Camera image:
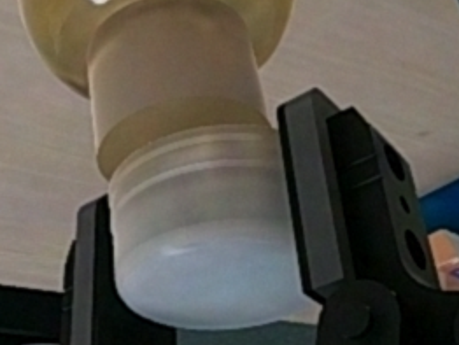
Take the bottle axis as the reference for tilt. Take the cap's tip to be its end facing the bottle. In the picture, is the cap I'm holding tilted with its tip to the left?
No
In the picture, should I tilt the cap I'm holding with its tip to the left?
Yes
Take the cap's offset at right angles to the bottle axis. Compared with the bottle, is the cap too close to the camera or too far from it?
Too close
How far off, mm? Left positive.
-5.0 mm
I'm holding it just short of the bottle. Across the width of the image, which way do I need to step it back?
To the left.
